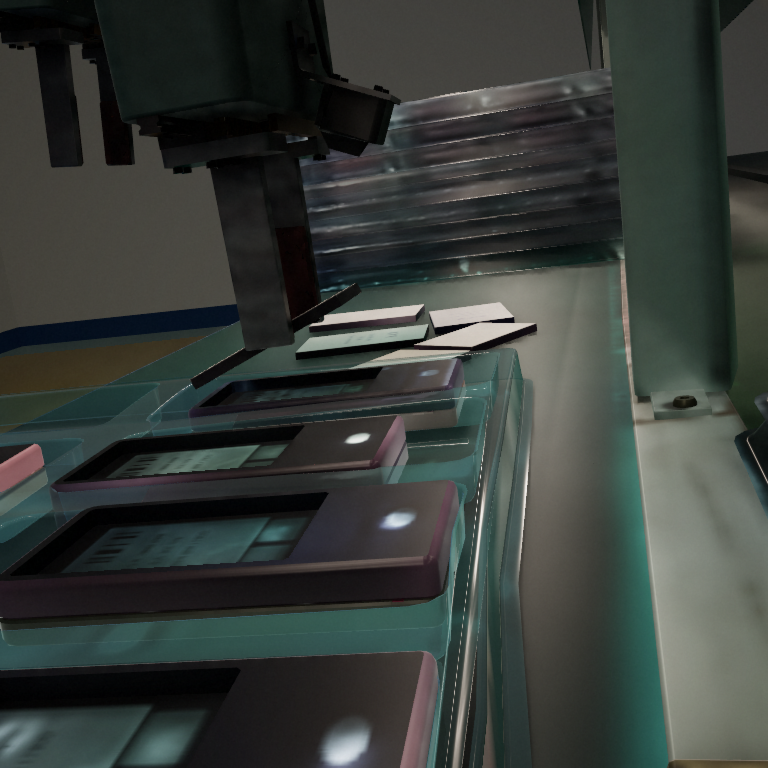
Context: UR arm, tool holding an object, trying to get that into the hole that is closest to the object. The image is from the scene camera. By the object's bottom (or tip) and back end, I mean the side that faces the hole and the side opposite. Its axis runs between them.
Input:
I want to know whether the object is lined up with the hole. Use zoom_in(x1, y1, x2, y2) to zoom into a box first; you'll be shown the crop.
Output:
zoom_in(190, 220, 520, 550)
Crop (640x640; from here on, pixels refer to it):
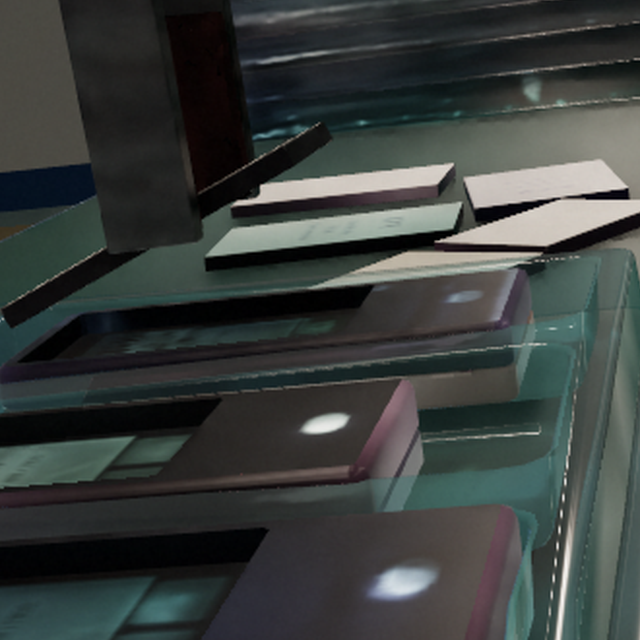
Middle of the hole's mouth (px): (202,322)
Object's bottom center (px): (177,231)
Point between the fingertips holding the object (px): (189,217)
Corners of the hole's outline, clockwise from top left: (13,364), (79,314), (377,284), (343,332)
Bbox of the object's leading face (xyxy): [10, 139, 334, 329]
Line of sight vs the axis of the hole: 78.2°
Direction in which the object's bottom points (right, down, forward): [0.50, 0.86, 0.11]
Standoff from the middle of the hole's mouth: 21.8 mm
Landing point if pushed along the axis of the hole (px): (193,334)
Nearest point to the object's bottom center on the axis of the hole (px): (186,222)
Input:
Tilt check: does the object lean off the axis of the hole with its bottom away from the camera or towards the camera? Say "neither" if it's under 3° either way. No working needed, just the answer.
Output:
Towards
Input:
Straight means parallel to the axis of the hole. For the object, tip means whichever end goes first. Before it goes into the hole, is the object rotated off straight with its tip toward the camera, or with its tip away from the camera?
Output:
It's rotated with its tip toward the camera.
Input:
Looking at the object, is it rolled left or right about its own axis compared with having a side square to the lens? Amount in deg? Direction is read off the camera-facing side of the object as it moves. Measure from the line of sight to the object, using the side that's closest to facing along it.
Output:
18.1° left
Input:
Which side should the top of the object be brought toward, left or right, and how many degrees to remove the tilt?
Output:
Right, 21.6°
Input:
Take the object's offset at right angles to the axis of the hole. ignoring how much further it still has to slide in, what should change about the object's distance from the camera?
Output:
make it farther
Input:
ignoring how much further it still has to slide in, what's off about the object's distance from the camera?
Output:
it's too close
